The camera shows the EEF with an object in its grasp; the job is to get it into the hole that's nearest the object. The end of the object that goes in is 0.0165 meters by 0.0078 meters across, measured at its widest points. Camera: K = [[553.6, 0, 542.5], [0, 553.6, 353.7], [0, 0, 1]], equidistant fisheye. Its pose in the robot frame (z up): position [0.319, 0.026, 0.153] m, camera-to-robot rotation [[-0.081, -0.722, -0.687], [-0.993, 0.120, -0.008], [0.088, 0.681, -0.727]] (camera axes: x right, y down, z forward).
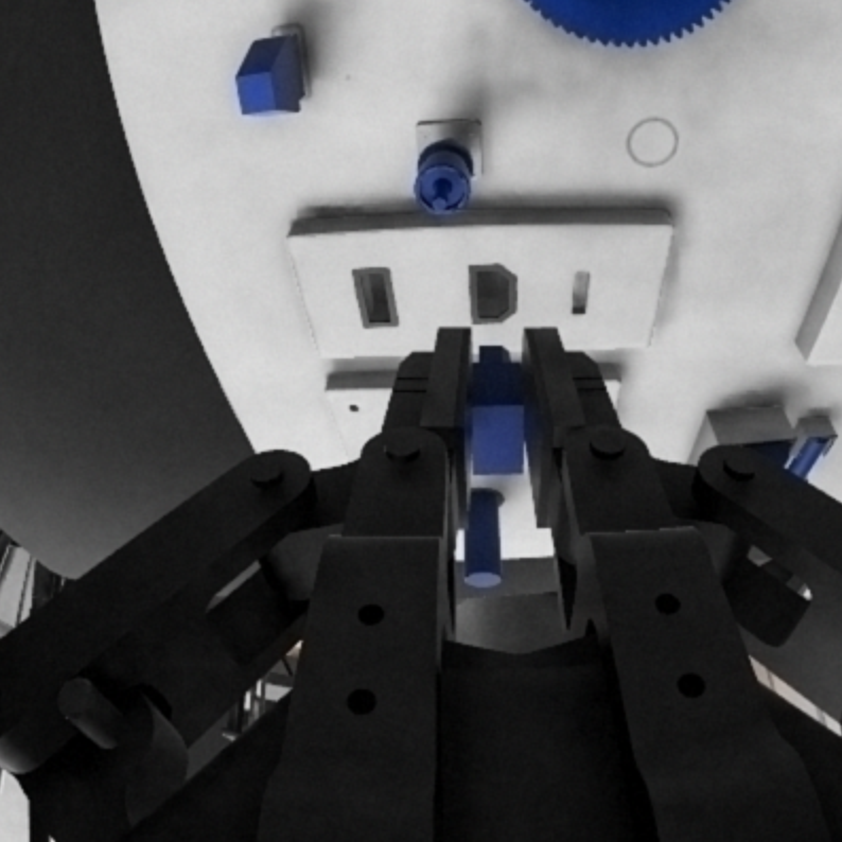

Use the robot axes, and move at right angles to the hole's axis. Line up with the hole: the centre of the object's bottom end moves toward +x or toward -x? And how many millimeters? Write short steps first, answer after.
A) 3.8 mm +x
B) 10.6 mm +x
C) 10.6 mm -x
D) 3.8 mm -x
Move to the right ≈ 0.6 mm, along [-0.12, -0.99, 0.00]
Move away from the viewer ≈ 3.8 mm, along [-0.99, 0.12, 0.00]
x: 0.6 × -0.12 + 3.8 × -0.99 = -3.8 mm
=> D
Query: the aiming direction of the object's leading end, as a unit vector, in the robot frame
[-0.14, 0.03, -0.99]
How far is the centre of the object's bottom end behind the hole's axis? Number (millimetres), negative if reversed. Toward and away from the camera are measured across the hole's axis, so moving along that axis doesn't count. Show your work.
Leading end at [494, 372], hole at [493, 295]
Gap along the axis ≈ 37.5 mm
Pushed straight in, it lands at [491, 285]
Its miss has a component of 9.8 px toward the viewer
Scale that way ≈ 2.6 px/mm
Offset = 9.8 / 2.6 = 3.8 mm
=> -3.8
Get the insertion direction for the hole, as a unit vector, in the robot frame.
[0.00, 0.00, -1.00]
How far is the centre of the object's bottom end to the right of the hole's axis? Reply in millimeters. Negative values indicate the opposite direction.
-0.6
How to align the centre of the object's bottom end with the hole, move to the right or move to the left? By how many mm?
Right, 0.6 mm
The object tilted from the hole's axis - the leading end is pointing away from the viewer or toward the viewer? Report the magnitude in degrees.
Away, 8°
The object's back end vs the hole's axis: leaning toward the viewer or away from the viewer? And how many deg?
Toward, 8°
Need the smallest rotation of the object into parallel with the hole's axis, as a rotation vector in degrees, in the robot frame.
[-2, -8, 0]
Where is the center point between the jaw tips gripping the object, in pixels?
[497, 384]
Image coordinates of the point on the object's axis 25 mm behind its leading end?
[497, 440]
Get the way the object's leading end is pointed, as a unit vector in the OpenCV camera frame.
[-0.10, -0.57, 0.81]
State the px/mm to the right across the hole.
3.2
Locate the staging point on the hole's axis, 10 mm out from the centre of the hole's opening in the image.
[494, 315]
